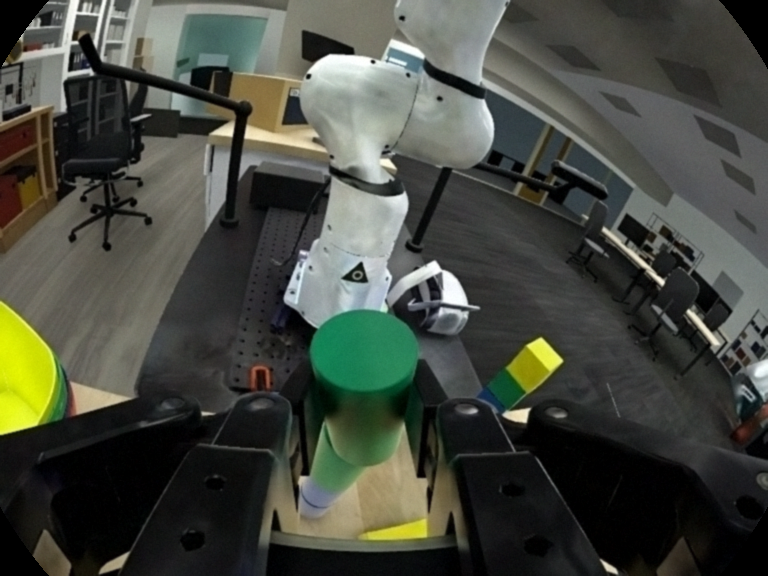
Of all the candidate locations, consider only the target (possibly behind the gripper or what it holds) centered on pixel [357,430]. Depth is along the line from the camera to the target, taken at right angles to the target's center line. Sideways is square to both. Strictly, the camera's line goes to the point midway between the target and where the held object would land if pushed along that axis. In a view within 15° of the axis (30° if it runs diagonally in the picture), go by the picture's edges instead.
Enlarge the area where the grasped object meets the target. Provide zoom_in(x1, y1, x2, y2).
zoom_in(310, 300, 540, 530)
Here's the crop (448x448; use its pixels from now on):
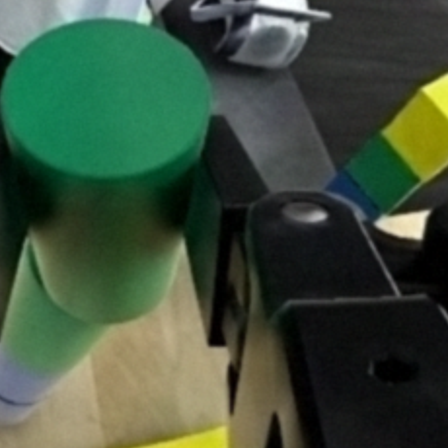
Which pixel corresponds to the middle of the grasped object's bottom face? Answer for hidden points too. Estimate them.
[107, 262]
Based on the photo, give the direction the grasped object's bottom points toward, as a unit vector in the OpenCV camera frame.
[-0.04, 0.78, 0.62]
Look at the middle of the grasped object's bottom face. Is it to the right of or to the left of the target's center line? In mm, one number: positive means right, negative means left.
+4.0
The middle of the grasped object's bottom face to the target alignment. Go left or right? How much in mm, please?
Left, 4.0 mm
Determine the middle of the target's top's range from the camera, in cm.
14.0 cm
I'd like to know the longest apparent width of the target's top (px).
129 px
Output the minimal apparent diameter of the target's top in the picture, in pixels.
108 px
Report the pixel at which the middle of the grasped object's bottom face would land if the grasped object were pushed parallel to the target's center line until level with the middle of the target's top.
[100, 273]
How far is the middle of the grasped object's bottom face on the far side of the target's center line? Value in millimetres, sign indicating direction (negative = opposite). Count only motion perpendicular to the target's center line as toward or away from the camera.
-3.2
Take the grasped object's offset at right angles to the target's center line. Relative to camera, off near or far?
Near
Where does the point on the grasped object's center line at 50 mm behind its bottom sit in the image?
[105, 129]
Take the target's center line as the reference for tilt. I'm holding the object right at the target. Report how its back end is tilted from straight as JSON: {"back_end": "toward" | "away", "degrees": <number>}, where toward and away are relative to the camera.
{"back_end": "toward", "degrees": 9}
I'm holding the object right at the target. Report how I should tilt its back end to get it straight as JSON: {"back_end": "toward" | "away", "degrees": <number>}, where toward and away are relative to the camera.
{"back_end": "away", "degrees": 9}
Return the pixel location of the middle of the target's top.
[91, 254]
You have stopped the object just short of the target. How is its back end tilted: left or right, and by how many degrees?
Left, 13°
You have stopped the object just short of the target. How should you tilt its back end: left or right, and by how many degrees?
Right, 13°
